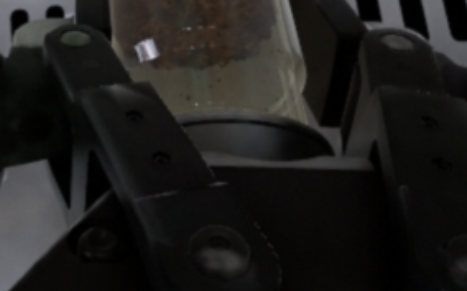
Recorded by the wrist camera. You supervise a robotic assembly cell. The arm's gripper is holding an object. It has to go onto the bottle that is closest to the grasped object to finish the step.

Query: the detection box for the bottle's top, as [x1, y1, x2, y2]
[111, 103, 312, 196]
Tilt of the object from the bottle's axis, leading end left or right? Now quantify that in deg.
0°
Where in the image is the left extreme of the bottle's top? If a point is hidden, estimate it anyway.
[112, 162]
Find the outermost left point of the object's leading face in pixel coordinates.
[98, 174]
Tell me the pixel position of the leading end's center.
[212, 167]
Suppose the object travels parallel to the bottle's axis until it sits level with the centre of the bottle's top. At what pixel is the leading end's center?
[211, 159]
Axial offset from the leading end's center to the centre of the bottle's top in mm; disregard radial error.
1.7 mm
